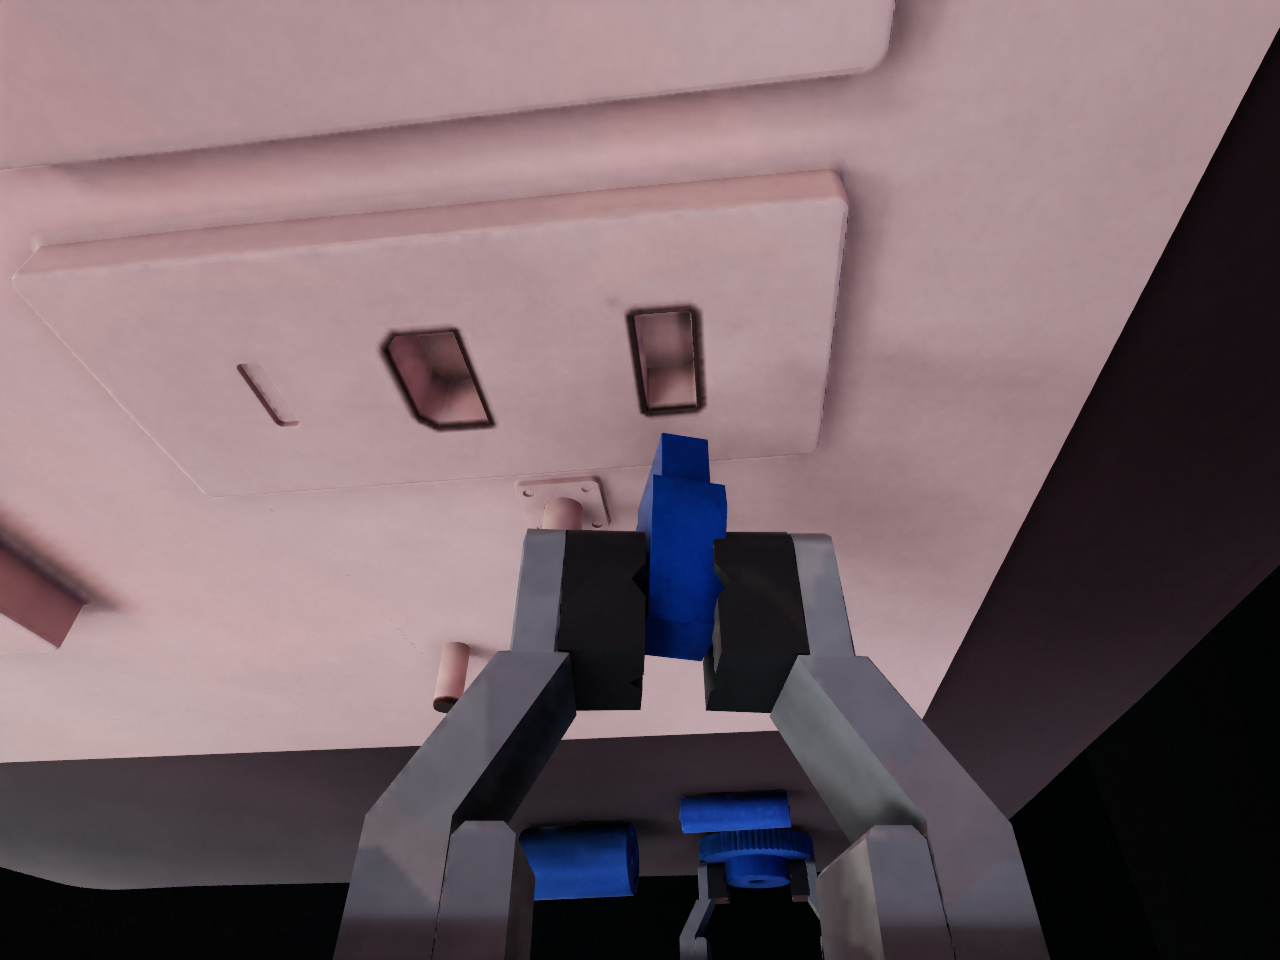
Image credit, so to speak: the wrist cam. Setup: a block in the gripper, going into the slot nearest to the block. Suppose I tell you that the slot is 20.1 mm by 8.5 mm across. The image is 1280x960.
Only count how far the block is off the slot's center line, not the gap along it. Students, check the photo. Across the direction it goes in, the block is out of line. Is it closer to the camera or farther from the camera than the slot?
Farther
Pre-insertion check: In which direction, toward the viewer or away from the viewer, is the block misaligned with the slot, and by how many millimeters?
Away from the viewer, 3 mm
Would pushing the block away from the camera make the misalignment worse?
Yes
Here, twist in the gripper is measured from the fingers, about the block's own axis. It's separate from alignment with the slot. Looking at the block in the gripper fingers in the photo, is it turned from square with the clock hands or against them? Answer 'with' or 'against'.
with
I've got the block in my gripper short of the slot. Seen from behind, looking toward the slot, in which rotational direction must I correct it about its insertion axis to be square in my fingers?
Counter-clockwise
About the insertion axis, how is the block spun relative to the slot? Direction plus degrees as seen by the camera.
CW 17°
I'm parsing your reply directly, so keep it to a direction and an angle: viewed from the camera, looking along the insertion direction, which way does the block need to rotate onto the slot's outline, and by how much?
counterclockwise 17°
